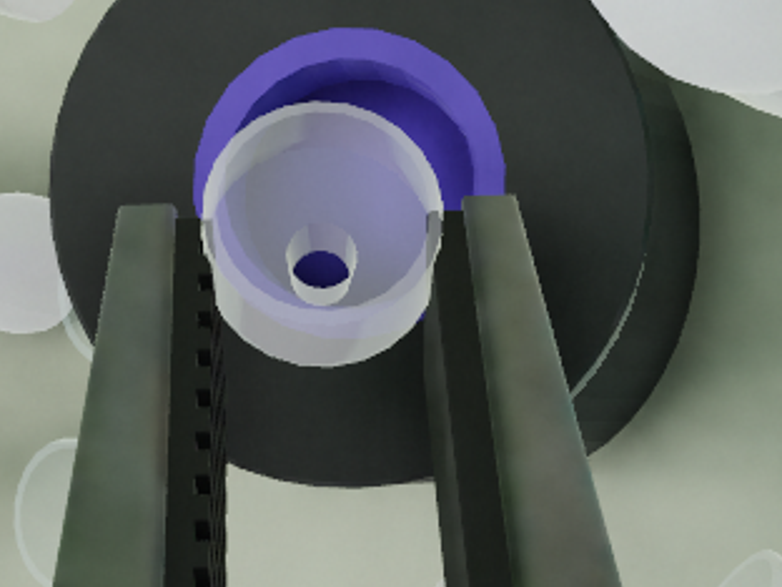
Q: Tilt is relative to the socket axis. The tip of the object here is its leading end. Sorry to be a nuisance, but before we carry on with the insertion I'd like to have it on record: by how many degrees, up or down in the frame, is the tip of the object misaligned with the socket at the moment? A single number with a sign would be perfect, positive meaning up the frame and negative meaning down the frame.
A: -13°

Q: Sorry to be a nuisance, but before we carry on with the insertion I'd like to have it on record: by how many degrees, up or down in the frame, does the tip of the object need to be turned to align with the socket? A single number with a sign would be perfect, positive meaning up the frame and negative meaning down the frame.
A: +13°

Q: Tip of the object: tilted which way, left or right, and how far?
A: 9° to the left

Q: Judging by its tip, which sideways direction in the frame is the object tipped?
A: Left

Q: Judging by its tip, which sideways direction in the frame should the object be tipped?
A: Right

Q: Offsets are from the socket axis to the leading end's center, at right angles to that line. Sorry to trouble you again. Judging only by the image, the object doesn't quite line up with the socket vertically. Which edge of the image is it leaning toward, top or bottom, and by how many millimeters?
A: Bottom, 10.8 mm

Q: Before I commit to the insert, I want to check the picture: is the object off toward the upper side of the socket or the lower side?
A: It's off toward the lower side in the picture.
